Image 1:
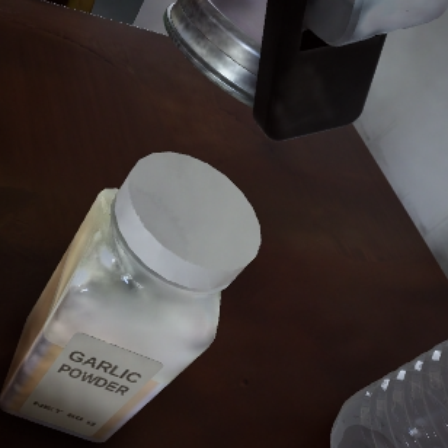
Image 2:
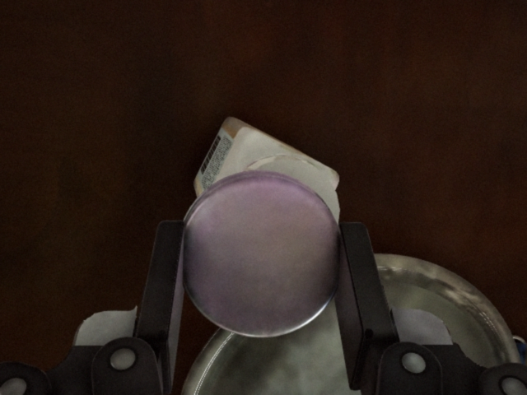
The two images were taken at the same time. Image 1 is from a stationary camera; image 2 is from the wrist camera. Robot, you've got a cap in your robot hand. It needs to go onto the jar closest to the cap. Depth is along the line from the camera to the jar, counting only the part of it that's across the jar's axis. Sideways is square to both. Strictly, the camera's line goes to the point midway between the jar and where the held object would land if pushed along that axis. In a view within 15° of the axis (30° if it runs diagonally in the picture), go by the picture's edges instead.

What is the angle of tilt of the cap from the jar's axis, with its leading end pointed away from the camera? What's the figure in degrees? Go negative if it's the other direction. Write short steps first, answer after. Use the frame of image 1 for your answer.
Leading end at (247, 65)
10 mm back along its center line: (273, 27)
If it were straight, that would be at (273, 29)
The difference has a component of 2.0 px away from the camera
At about 1.72 px/mm, that's 2.0 / 1.72 = 1.2 mm
Its back end leans asin(1.2 / 10) = 7° that way, so its leading end points toward the camera
So: -7

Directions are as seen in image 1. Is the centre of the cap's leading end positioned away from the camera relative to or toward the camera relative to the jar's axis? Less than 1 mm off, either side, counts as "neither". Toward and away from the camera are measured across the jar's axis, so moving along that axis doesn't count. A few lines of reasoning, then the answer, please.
Image 1: leading end at (247, 65), jar at (197, 207)
Image 2: leading end at (259, 249), jar at (284, 215)
Let g be the gap along the axis, d the offset away from image 1's camera, and s the offset to the right in image 1
s ≈ -10.5 mm
In image 1 it looks 32.4 mm out along the axis: 0.79 g + 0.61 d + 0.03 s = 32.4
In image 2 it looks 2.8 mm out along the axis: 0.31 g - 0.94 d - 0.09 s = 2.8
Solving: g = 34.2 mm, d = 9.3 mm
So: away

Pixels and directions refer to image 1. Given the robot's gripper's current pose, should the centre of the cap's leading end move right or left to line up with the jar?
right
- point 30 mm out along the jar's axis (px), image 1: (263, 122)
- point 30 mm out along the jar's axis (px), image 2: (305, 240)
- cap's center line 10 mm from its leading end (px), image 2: (262, 259)
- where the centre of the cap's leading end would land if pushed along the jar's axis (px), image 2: (243, 219)
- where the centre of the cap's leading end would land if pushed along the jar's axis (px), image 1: (178, 166)

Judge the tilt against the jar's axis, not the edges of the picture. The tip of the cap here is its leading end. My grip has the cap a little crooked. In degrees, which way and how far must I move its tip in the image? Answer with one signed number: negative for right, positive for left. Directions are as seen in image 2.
6°

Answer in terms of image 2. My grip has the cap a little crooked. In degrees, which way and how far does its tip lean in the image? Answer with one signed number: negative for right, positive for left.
-6°
